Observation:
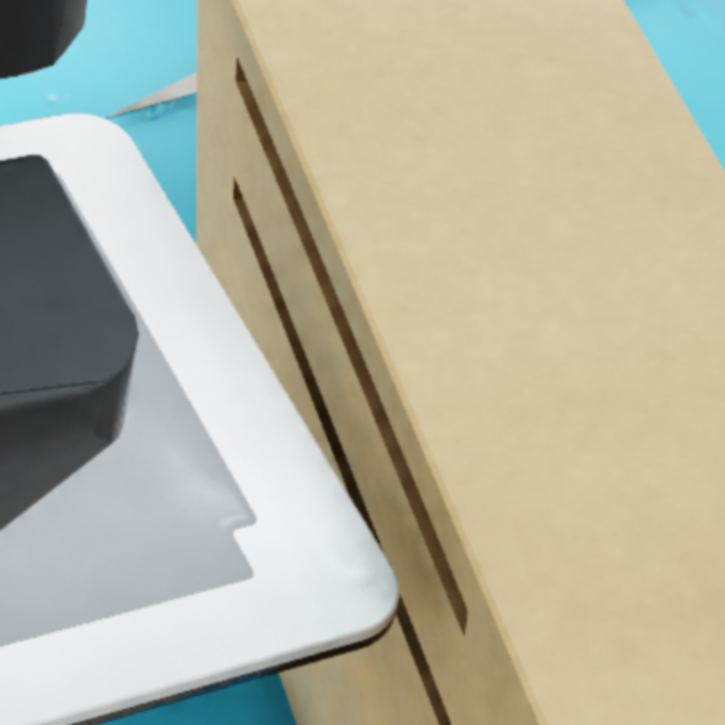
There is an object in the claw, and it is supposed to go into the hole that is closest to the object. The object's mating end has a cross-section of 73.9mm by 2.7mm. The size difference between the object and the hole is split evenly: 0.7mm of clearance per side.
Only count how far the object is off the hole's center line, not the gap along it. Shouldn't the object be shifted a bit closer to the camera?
Yes
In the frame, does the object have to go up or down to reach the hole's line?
It has to go up in the frame.
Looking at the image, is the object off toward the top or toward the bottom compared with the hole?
It's off toward the bottom of the image.
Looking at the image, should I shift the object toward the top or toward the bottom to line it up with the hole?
Shift it toward the top of the image.
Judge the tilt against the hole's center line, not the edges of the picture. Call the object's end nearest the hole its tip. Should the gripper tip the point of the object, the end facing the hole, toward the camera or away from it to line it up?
Toward the camera
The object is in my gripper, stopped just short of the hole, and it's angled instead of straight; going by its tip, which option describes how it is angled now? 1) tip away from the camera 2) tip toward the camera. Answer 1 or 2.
1
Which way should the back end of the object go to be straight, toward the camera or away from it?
Away from the camera, by 12°.
